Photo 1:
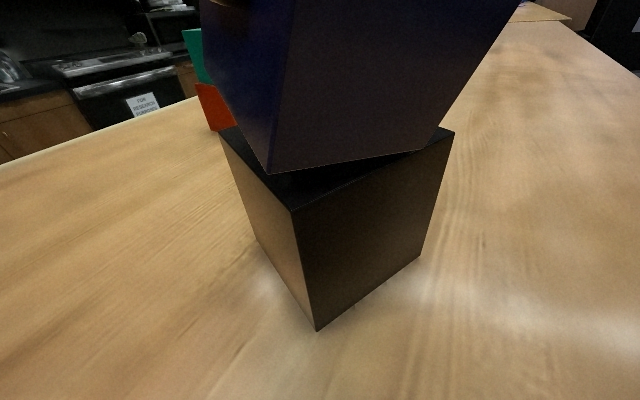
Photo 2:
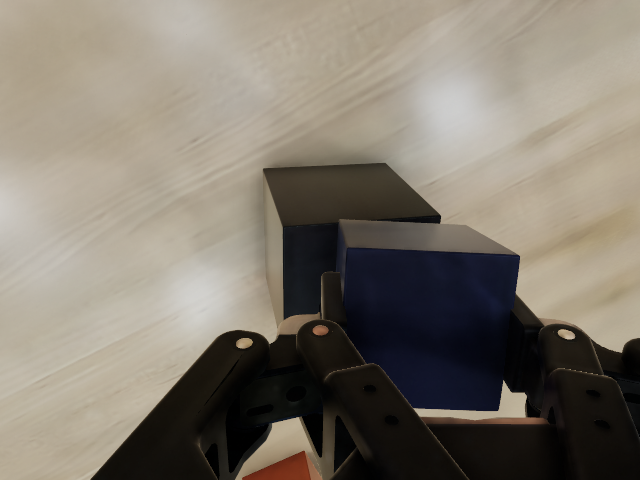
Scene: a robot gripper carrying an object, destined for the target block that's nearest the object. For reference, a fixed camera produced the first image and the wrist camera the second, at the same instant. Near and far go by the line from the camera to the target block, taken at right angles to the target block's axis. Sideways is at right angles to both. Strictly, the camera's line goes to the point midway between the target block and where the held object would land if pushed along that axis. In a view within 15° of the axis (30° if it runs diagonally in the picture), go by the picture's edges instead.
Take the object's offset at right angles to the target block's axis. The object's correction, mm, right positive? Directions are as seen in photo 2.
-14.9 mm
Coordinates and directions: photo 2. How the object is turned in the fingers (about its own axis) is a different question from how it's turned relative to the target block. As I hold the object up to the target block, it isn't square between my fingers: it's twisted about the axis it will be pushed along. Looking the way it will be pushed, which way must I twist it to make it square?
Counterclockwise
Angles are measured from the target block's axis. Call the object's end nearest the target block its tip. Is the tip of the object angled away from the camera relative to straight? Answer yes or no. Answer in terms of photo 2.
yes
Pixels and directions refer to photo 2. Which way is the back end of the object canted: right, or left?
It's canted left.
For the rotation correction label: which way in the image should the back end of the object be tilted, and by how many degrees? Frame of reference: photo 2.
Right, 3°
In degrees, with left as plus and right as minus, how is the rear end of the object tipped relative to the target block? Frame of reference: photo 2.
+3°
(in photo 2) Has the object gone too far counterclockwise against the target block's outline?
No
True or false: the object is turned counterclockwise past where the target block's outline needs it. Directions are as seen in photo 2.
False
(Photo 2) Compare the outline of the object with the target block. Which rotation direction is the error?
Clockwise
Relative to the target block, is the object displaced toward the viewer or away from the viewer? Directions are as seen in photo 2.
Toward the viewer
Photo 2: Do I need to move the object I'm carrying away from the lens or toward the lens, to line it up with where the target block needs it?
I need to move it away from the lens.
